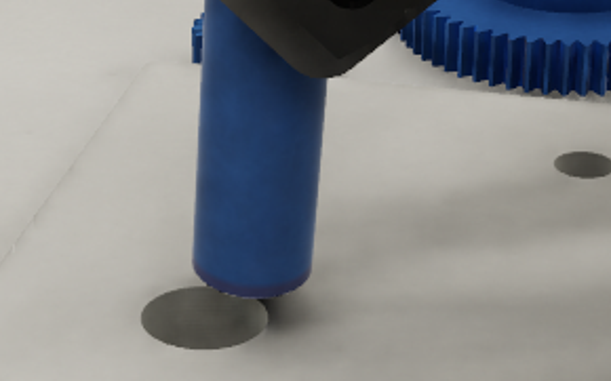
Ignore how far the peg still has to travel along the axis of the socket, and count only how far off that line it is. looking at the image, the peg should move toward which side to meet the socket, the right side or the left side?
the left side
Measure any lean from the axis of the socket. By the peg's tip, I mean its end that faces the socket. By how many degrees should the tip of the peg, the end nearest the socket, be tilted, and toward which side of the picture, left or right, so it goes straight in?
3° to the right
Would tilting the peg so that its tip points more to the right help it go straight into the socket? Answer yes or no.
yes
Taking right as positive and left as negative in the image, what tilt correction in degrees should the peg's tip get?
3°
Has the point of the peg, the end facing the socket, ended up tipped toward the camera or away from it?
Away from it
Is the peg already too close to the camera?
No
